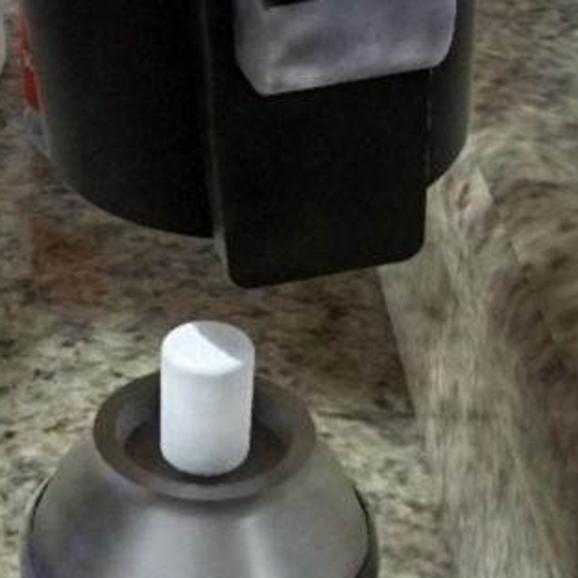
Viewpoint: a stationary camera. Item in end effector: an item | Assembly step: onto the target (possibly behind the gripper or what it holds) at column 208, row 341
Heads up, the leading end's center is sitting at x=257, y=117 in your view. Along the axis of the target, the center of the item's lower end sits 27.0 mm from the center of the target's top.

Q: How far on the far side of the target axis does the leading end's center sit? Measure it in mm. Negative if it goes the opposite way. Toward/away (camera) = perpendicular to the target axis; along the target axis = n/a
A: 8.6
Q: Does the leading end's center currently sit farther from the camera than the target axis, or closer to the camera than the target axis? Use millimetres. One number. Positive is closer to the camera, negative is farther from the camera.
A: -8.6
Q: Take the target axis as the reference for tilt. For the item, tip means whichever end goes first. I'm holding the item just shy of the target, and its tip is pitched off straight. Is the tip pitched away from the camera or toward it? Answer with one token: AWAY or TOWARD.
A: AWAY
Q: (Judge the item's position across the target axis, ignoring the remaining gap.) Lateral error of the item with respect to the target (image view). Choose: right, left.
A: Right
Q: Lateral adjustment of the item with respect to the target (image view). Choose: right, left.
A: Left
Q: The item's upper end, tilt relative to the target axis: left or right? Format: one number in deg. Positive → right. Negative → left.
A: -5.9
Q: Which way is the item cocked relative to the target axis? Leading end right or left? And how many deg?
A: right, 5.9°
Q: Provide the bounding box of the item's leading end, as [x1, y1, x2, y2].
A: [46, 19, 469, 240]
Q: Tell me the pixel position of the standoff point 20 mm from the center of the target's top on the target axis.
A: x=213, y=200
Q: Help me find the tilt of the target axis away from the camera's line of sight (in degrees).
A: 57.1°
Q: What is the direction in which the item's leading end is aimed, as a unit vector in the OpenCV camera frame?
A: [0.03, 0.72, 0.69]
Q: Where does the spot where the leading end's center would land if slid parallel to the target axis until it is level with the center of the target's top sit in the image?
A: x=247, y=307
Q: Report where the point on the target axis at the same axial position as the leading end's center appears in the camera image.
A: x=215, y=146
